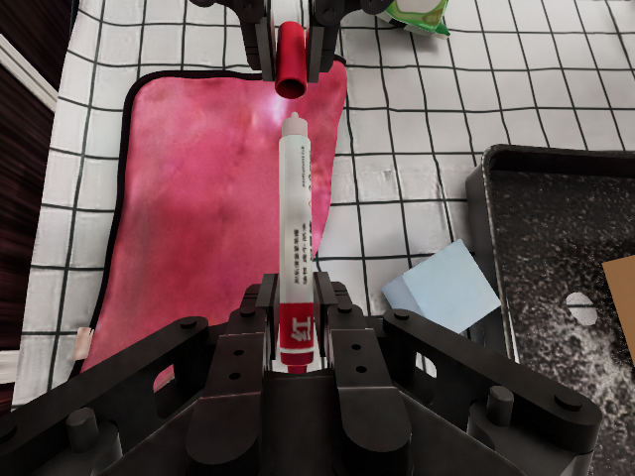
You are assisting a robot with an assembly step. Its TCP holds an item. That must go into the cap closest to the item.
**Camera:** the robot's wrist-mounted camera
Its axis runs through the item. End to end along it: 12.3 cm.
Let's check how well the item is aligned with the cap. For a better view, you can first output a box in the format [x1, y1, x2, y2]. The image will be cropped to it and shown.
[230, 60, 380, 210]
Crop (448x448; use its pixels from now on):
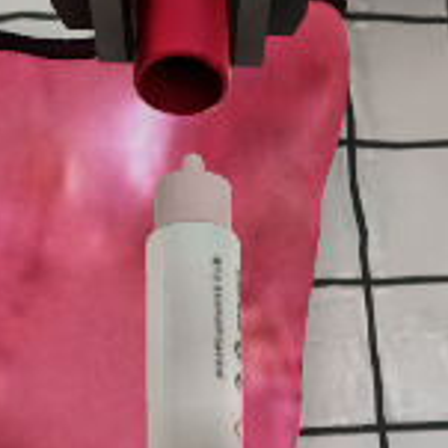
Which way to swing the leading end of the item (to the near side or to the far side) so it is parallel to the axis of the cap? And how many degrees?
6° to the far side
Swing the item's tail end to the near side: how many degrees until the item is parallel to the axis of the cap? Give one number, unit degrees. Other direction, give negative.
6
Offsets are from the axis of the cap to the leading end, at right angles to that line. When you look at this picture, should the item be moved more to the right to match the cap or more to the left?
left
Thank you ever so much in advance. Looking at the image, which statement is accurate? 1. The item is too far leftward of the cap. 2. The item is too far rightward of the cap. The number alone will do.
2
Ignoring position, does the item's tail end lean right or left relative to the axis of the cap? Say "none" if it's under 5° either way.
none
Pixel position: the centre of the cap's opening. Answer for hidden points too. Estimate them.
[181, 85]
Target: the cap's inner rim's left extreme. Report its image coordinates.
[139, 84]
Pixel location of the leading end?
[192, 154]
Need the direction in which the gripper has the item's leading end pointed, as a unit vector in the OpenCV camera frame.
[-0.02, -0.99, 0.16]
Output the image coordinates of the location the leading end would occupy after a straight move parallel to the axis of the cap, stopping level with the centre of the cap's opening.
[192, 86]
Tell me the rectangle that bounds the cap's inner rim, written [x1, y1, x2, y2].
[140, 56, 222, 113]
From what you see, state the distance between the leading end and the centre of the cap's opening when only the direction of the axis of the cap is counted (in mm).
13.4
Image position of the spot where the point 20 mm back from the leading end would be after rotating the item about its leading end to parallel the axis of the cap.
[192, 262]
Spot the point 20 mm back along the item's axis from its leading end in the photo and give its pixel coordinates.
[193, 269]
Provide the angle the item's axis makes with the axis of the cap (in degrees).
6
